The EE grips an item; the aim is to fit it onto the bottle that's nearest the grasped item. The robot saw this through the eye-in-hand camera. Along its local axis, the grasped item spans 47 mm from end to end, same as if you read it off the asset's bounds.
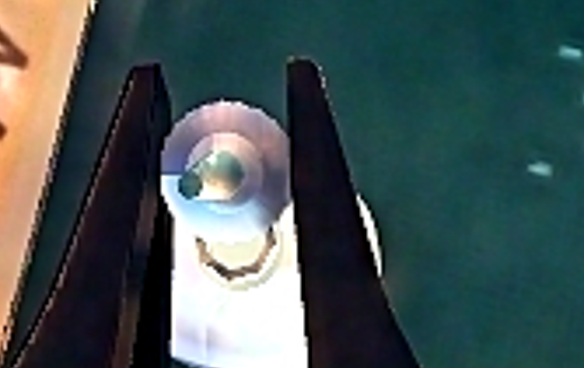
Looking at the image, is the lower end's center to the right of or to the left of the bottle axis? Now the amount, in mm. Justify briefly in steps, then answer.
Lower end at [232, 169], bottle at [234, 236]
Gap along the axis ≈ 32.5 mm
Pushed straight on, it lands at [248, 205]
Its miss has a component of 15.2 px right
Scale that way ≈ 6.61 px/mm
Offset = 15.2 / 6.61 = 2.3 mm
=> right, 2.3 mm
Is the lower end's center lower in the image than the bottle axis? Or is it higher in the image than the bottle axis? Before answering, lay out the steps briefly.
Lower end at [232, 169], bottle at [234, 236]
Gap along the axis ≈ 32.5 mm
Pushed straight on, it lands at [248, 205]
Its miss has a component of 31.0 px toward the top of the picture
Scale that way ≈ 6.88 px/mm
Offset = 31.0 / 6.88 = 4.5 mm
=> higher
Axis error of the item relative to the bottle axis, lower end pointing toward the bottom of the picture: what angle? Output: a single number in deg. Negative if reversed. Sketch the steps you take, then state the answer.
Lower end at [232, 169]
30 mm back along its center line: [208, 177]
If it were straight, that would be at [210, 119]
The difference has a component of 57.2 px toward the bottom of the picture
At about 10.1 px/mm, that's 57.2 / 10.1 = 5.7 mm
Its top leans asin(5.7 / 30) = 11° that way, so its lower end points toward the top of the picture
=> -11
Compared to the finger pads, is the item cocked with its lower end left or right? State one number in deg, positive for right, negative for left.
+1
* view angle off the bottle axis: 7°
